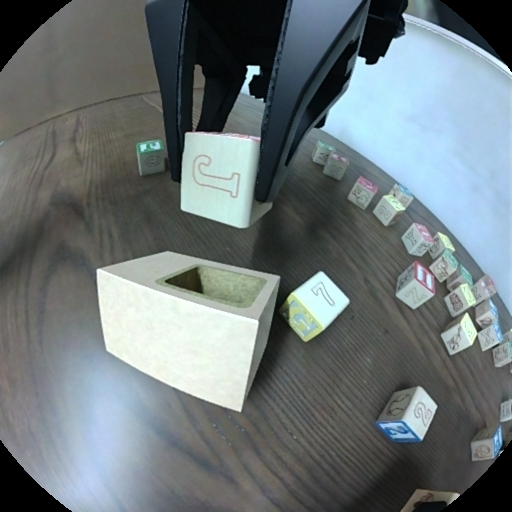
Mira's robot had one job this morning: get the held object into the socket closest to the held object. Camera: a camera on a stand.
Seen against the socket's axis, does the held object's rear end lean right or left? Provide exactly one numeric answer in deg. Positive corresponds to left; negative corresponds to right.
2.6
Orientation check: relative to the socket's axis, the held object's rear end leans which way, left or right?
left
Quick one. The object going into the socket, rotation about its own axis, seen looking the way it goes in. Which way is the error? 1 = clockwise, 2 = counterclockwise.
1
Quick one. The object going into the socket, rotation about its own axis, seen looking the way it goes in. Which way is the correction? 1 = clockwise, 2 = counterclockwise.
2
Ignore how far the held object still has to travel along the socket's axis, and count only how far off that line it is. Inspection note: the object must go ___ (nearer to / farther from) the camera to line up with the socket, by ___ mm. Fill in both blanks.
Nearer to, 6.7 mm
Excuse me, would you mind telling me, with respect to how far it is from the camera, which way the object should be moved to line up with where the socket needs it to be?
Nearer the camera
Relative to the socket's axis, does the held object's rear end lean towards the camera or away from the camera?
towards
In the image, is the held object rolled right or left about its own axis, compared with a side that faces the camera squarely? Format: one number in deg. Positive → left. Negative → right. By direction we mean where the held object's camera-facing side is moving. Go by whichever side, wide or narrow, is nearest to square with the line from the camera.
26.8
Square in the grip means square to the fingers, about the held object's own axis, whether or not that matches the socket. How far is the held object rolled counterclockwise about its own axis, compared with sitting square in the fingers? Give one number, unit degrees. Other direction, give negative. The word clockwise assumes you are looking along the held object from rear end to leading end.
-4.6
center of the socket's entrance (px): (216, 281)
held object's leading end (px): (228, 207)
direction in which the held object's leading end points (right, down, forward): [-0.15, 0.83, 0.54]
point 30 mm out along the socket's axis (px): (225, 207)
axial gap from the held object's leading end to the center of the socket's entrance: 30.2 mm
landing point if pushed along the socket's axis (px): (219, 276)
